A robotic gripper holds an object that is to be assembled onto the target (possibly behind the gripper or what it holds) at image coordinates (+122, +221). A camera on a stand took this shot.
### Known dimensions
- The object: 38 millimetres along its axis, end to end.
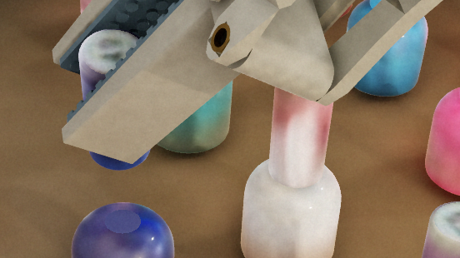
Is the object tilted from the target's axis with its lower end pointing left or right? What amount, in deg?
right, 2°
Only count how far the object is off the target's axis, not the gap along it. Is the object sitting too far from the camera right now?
Yes
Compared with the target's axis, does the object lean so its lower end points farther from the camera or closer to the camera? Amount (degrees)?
farther, 15°
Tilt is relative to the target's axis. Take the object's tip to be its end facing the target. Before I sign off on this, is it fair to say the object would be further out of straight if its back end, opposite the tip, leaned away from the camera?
No
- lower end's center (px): (119, 146)
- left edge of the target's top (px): (89, 222)
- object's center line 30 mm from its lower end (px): (114, 72)
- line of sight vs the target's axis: 48°
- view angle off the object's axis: 37°
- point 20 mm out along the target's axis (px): (122, 165)
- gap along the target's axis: 25 mm
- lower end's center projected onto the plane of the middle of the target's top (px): (120, 217)
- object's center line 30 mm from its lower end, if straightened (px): (118, 52)
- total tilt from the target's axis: 15°
